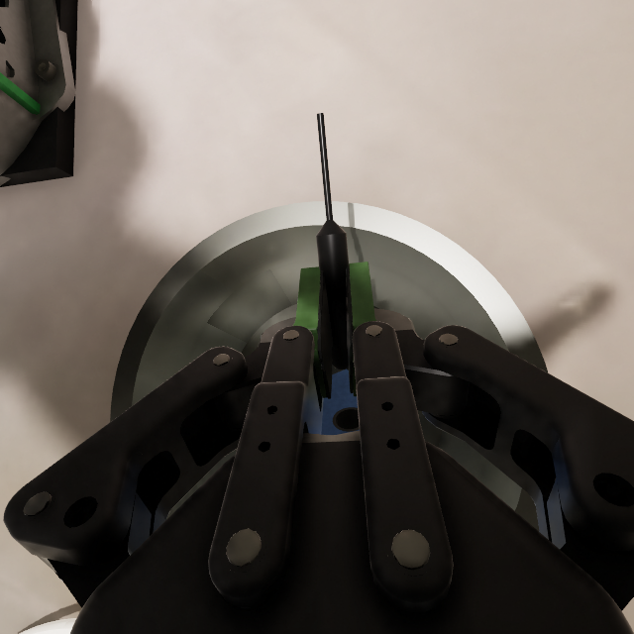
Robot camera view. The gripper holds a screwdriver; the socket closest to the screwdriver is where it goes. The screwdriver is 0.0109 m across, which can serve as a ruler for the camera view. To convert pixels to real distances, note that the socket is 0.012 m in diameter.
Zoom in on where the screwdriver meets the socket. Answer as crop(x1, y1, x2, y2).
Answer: crop(220, 230, 460, 470)
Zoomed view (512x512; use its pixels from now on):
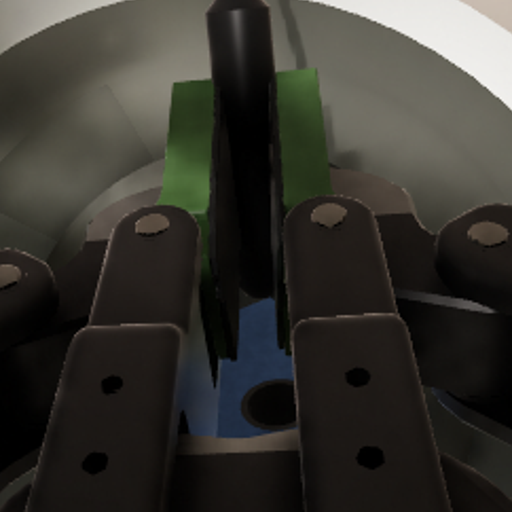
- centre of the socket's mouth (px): (277, 403)
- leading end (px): (263, 292)
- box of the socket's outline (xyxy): [247, 383, 309, 426]
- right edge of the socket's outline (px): (309, 400)
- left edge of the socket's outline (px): (246, 407)
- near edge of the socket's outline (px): (280, 425)
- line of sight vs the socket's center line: 49.0°
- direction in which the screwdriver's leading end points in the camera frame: [0.10, 0.97, 0.20]
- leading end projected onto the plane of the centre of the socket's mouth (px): (277, 405)
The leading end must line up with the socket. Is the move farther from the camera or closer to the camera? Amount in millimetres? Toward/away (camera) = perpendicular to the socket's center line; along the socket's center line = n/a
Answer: 0.5 mm farther
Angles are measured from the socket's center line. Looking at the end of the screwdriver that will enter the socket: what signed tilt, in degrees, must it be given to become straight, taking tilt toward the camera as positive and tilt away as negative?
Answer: -14.7°
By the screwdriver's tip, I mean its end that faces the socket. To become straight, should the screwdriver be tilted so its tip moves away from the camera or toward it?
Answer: It should be tilted so its tip moves away from the camera.
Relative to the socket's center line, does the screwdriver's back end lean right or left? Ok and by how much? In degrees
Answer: 2.0° right
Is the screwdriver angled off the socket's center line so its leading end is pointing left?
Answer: yes
